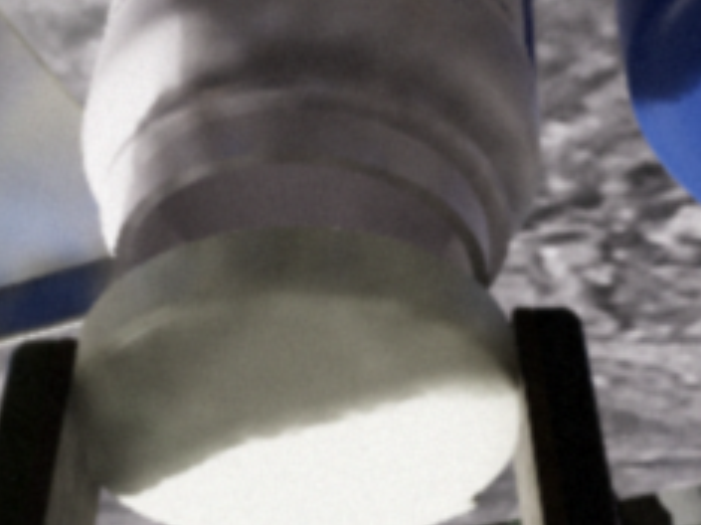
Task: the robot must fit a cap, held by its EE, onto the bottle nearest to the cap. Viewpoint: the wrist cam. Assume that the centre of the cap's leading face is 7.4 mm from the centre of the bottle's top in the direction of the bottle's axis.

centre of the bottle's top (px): (300, 281)
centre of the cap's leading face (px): (296, 369)
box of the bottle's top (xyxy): [113, 153, 488, 388]
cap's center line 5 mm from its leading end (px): (296, 411)
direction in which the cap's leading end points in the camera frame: [-0.02, -0.74, 0.68]
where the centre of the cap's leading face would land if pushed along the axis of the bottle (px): (301, 309)
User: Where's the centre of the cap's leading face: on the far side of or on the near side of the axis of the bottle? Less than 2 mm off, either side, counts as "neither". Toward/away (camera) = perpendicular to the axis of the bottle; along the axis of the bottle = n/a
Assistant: far side
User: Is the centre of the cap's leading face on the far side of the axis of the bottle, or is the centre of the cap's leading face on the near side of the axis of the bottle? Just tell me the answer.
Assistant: far side
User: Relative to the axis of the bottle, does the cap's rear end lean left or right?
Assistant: right
